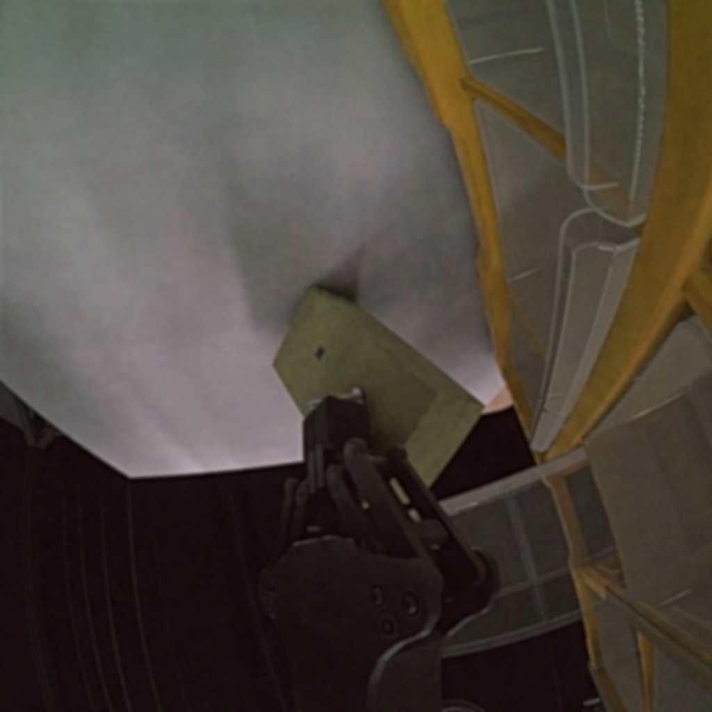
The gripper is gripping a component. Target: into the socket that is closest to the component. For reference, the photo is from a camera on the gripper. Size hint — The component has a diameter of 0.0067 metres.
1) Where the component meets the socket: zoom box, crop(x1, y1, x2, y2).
crop(280, 330, 390, 440)
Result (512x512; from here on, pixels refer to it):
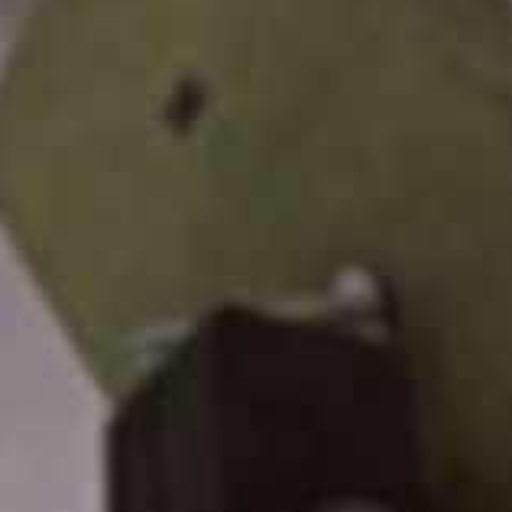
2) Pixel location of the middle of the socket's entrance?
[367, 320]
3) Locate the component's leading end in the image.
[359, 310]
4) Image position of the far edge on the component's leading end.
[331, 306]
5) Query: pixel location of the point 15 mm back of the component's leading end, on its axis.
[218, 337]
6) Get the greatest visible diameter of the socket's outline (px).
92 px
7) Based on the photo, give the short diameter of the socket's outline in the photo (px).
61 px
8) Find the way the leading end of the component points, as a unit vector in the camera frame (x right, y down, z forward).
[0.72, -0.06, 0.69]
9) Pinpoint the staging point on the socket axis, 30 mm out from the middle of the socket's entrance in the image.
[69, 263]
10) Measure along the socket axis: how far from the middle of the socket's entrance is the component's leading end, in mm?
3.1 mm
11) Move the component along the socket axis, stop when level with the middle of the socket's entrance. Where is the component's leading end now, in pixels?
[386, 315]
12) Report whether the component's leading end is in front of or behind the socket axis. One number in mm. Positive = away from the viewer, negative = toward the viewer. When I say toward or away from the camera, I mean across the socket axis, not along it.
-2.3
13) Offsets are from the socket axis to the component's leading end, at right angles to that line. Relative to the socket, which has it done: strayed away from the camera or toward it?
toward
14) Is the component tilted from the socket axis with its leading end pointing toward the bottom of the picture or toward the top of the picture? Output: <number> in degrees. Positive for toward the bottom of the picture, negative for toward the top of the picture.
-16
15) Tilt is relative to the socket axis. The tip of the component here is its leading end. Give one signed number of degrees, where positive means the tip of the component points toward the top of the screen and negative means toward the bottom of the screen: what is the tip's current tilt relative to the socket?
16
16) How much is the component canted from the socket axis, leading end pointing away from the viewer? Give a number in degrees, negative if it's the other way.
4
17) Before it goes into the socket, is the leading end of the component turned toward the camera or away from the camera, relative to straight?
away
